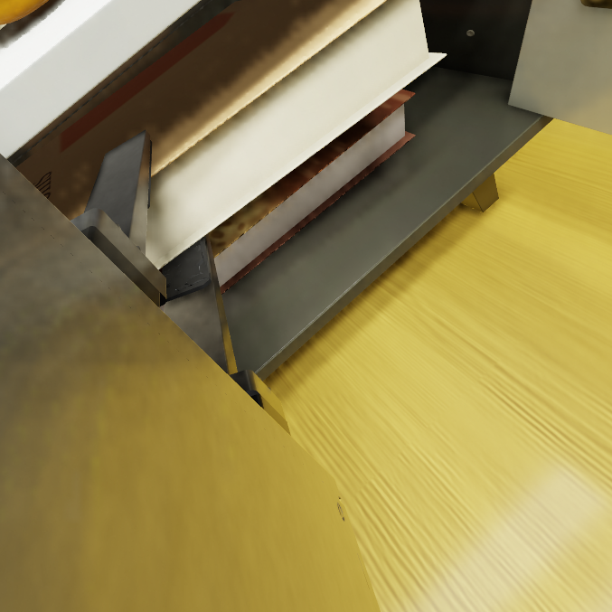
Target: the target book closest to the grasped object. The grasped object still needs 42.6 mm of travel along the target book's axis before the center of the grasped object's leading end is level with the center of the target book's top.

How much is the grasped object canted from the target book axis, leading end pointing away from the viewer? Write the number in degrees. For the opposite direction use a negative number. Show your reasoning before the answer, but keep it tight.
Leading end at (174, 157)
30 mm back along its center line: (150, 122)
If it were straight, that would be at (152, 124)
The difference has a component of 4.5 px away from the viewer
At about 0.8 px/mm, that's 4.5 / 0.8 = 5.6 mm
Its upper end leans asin(5.6 / 30) = 11° that way, so its leading end points toward the viewer
Answer: -11

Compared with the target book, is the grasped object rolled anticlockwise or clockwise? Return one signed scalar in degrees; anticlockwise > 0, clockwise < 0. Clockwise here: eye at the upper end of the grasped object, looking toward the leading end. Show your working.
Across its leading end, its midline runs from (32, 264) to (319, 49)
Matched to the target book, that would run from (32, 269) to (313, 48)
So it's rolled about 3° clockwise
Answer: -3

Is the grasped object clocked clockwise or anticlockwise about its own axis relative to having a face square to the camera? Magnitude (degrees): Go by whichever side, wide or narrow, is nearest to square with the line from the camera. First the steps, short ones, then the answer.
Across its leading end, its midline runs from (32, 264) to (319, 49)
Square to the camera, that would run from (33, 257) to (327, 49)
So it's rolled about 4° anticlockwise
Answer: Anticlockwise, 4°

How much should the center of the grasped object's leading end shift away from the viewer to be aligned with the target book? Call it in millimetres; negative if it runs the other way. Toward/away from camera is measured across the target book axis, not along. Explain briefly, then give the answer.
Leading end at (174, 157), target book at (191, 165)
Gap along the axis ≈ 42.6 mm
Pushed straight on, it lands at (200, 195)
Its miss has a component of 30.3 px toward the viewer
Scale that way ≈ 0.84 px/mm
Offset = 30.3 / 0.84 = 36.1 mm
Answer: 36.1

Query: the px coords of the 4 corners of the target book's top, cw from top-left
(48, 212), (254, 48), (416, 91), (89, 358)

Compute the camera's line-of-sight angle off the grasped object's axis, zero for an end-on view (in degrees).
65°

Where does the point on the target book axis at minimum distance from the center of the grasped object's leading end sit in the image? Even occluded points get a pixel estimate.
(167, 128)
